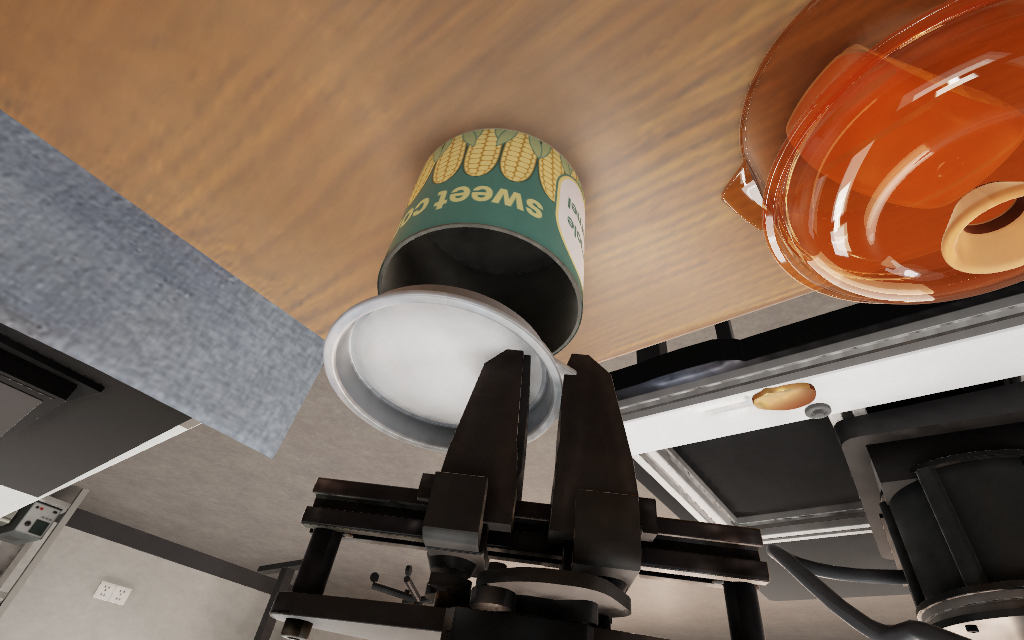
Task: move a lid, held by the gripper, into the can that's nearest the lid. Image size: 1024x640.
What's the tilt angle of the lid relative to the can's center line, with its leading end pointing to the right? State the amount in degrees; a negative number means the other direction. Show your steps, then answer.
Leading end at x=449, y=364
10 mm back along its center line: x=441, y=391
If it were straight, that would be at x=442, y=393
The difference has a component of 1.1 px to the left
At about 3.66 px/mm, that's 1.1 / 3.66 = 0.3 mm
Its tail end leans asin(0.3 / 10) = 2° that way, so its leading end points to the right
Answer: 2

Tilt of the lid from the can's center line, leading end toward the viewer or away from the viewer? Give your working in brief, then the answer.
Leading end at x=449, y=364
10 mm back along its center line: x=441, y=391
If it were straight, that would be at x=442, y=393
The difference has a component of 1.7 px toward the viewer
At about 1.98 px/mm, that's 1.7 / 1.98 = 0.9 mm
Its tail end leans asin(0.9 / 10) = 5° that way, so its leading end points away from the viewer
Answer: away

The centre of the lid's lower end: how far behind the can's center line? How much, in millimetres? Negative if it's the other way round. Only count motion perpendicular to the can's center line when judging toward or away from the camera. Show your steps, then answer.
Leading end at x=449, y=364, can at x=479, y=306
Gap along the axis ≈ 22.6 mm
Pushed straight in, it lands at x=462, y=308
Its miss has a component of 5.0 px away from the viewer
Scale that way ≈ 2.13 px/mm
Offset = 5.0 / 2.13 = 2.3 mm
Answer: 2.3

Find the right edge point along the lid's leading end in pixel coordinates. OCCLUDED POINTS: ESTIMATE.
x=548, y=388

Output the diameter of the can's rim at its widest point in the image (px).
198 px

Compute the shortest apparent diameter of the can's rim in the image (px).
135 px

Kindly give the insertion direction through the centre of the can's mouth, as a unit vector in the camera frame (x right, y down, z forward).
[0.11, -0.74, 0.67]

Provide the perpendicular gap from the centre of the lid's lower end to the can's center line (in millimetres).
5.6 mm
